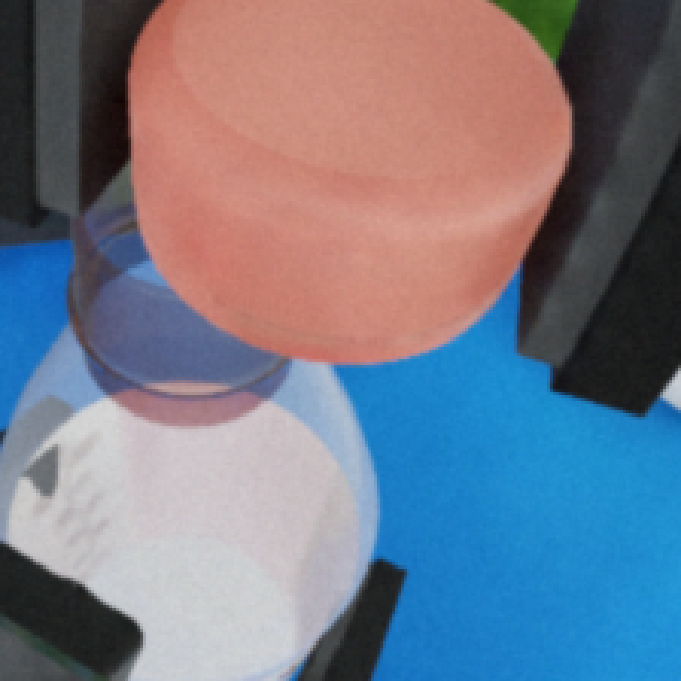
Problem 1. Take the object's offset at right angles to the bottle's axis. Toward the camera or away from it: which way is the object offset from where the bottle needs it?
Toward
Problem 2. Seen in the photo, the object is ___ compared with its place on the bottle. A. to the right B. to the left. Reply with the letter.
A
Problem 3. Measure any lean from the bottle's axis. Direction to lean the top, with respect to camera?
Away from the camera.
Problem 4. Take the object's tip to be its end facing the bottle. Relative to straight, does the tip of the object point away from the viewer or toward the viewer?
away
